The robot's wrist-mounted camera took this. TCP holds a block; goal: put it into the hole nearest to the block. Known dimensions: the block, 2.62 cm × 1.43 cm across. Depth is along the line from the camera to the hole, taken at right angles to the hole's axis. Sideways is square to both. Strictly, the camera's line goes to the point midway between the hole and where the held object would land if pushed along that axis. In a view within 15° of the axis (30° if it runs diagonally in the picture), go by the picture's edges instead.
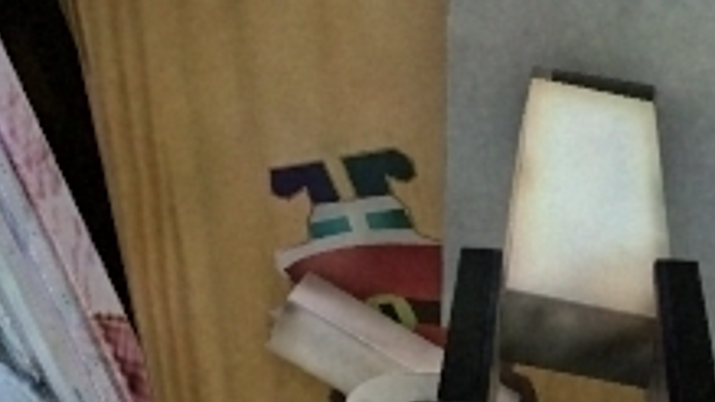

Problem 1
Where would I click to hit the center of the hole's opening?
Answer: [589, 107]
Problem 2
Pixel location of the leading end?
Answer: [586, 119]
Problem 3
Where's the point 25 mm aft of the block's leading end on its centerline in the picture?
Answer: [584, 177]
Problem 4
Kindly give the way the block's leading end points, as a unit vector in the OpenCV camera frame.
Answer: [0.07, -0.53, 0.85]
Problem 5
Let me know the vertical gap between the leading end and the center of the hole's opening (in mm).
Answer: 5.5
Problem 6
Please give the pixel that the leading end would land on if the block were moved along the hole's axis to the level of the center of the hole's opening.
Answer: [591, 108]
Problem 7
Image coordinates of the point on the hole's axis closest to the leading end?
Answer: [584, 118]
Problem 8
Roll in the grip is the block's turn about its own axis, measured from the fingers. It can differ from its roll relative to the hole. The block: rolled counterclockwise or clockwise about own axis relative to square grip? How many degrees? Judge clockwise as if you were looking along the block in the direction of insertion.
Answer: 9 degrees clockwise
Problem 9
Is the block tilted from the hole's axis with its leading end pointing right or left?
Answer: left
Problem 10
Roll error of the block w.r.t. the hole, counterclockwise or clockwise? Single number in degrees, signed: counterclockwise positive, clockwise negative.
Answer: -8
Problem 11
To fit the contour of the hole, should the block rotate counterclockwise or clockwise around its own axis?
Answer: counterclockwise
